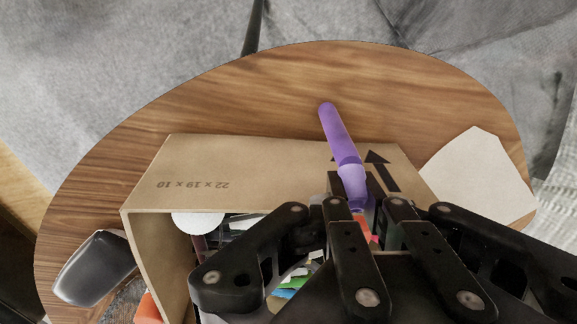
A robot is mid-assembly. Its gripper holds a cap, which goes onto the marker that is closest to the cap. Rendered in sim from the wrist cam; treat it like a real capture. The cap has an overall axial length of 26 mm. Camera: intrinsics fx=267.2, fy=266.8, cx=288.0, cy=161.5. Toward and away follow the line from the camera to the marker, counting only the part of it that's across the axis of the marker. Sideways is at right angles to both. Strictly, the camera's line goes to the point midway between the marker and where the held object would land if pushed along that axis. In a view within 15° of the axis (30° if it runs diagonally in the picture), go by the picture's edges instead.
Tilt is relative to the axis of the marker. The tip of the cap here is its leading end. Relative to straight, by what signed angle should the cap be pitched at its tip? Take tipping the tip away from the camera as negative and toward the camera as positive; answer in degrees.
-25.2°

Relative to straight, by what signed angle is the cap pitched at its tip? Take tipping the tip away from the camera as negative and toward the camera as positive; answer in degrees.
+25.2°

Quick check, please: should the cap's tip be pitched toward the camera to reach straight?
No

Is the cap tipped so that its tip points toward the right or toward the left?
Its tip points toward the right.

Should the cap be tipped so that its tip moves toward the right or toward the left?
Its tip should move toward the left.

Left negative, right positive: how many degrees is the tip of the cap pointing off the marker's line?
13.3°

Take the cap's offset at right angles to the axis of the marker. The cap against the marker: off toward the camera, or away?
toward the camera

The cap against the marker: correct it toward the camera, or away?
away

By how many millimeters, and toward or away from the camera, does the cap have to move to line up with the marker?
9.6 mm away from the camera.
